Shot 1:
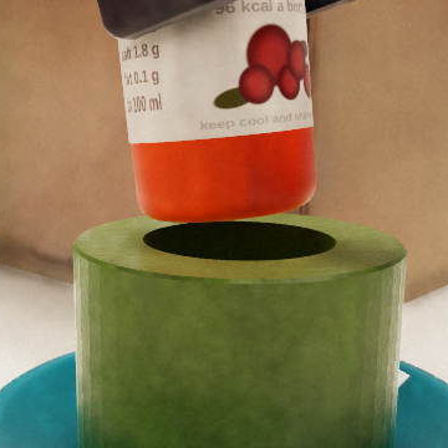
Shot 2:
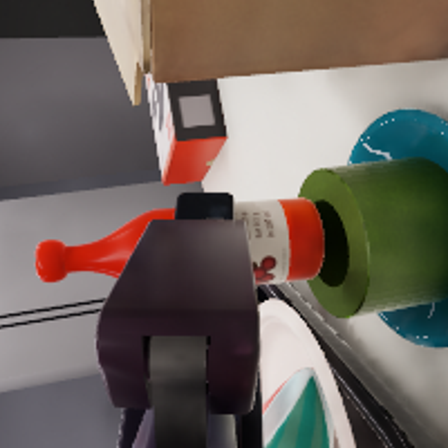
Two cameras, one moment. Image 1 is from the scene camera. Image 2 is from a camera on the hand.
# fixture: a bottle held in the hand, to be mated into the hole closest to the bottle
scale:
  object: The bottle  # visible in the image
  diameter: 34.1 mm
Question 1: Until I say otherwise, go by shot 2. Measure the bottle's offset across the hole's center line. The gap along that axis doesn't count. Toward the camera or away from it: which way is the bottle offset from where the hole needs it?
Away
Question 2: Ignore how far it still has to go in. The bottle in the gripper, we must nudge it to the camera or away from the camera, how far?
To the camera, 1.5 mm.
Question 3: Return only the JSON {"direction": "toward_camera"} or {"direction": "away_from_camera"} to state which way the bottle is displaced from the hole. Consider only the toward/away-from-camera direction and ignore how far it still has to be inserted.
{"direction": "away_from_camera"}
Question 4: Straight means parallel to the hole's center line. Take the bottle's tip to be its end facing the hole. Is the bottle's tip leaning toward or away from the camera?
It's leaning toward the camera.
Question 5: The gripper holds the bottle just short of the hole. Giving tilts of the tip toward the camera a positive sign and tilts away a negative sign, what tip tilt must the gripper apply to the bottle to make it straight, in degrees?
-5°
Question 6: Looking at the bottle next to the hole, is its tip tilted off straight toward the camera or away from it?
Its tip is tilted off toward the camera.
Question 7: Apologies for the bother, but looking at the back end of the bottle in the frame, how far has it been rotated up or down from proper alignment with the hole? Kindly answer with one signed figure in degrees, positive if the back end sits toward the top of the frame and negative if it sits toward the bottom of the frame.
+4°
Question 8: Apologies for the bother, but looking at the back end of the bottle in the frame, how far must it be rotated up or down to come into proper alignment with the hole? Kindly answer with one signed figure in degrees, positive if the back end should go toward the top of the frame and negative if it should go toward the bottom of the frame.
-4°
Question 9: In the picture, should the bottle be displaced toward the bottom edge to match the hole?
Yes
